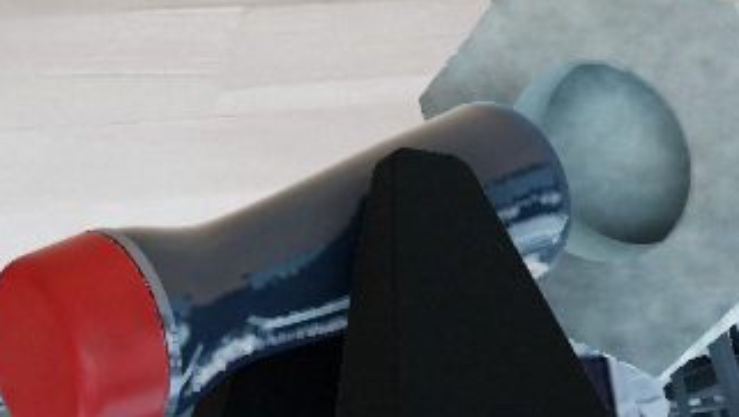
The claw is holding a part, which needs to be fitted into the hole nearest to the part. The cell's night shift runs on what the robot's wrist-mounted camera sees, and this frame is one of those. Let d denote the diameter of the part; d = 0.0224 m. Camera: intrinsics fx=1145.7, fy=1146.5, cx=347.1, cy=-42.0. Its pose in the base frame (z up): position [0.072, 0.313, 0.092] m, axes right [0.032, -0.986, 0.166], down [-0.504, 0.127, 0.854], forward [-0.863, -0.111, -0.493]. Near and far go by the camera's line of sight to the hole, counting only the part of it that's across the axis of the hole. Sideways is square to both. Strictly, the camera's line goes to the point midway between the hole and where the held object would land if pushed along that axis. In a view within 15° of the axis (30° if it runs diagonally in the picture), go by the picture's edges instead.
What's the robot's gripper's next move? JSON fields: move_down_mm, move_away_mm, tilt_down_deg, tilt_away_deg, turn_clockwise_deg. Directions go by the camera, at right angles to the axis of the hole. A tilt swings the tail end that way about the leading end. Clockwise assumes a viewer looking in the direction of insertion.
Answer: {"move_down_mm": 0.3, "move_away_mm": -8.2, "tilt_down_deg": 0, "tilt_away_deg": -10, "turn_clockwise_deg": 0}
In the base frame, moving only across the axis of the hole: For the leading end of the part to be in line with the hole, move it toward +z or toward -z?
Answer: +z
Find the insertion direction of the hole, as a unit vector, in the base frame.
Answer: [-0.65, -0.70, -0.30]
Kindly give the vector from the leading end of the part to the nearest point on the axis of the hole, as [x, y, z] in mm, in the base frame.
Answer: [5.8, -5.8, 0.8]
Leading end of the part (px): [499, 190]
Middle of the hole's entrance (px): [592, 160]
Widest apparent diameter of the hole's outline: 208 px
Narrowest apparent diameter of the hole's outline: 179 px
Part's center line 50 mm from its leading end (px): [157, 316]
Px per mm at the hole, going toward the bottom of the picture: 8.2
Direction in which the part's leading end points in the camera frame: [0.73, -0.10, 0.68]
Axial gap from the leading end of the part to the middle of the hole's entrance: 9.9 mm
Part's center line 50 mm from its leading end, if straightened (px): [210, 292]
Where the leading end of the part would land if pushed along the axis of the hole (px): [538, 176]
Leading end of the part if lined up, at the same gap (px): [555, 173]
